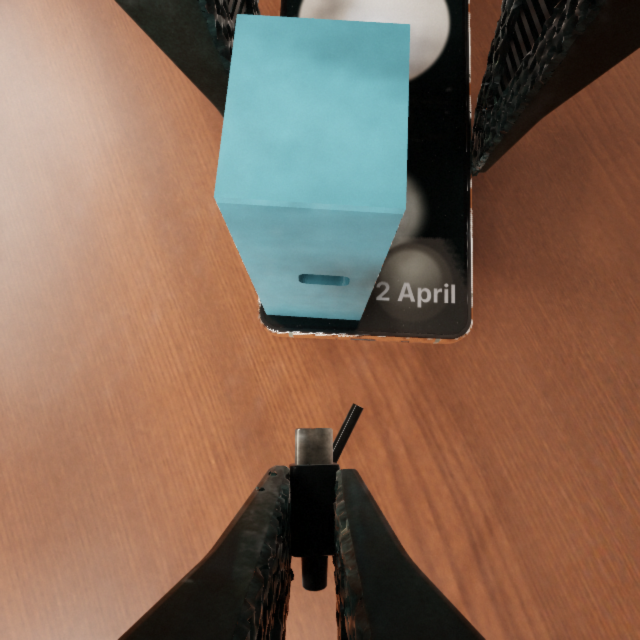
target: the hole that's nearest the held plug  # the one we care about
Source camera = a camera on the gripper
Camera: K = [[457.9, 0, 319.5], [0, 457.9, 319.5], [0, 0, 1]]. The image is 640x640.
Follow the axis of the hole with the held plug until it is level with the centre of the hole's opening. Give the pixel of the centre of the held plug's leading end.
(323, 274)

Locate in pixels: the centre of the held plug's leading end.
(313, 428)

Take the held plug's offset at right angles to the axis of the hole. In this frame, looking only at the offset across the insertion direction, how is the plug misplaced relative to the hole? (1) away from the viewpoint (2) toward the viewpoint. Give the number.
2

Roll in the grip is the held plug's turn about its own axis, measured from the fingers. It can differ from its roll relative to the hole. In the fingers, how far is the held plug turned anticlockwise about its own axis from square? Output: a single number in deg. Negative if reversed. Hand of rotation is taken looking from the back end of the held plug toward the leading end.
-10

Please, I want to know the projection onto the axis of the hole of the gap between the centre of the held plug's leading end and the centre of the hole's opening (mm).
35.3 mm

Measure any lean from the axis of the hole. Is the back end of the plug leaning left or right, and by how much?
Right, 4°

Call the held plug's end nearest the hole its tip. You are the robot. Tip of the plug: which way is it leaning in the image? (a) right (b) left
b

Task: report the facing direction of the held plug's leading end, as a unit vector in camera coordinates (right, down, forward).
[-0.01, -0.98, 0.21]

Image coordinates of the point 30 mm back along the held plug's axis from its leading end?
(314, 579)

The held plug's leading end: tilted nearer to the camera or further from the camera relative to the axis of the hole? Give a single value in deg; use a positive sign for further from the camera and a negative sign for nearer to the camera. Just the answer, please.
-1

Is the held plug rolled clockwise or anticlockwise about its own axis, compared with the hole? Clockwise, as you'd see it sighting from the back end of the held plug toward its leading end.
Clockwise

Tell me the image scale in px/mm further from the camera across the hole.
1.3

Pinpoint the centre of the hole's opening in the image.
(323, 280)
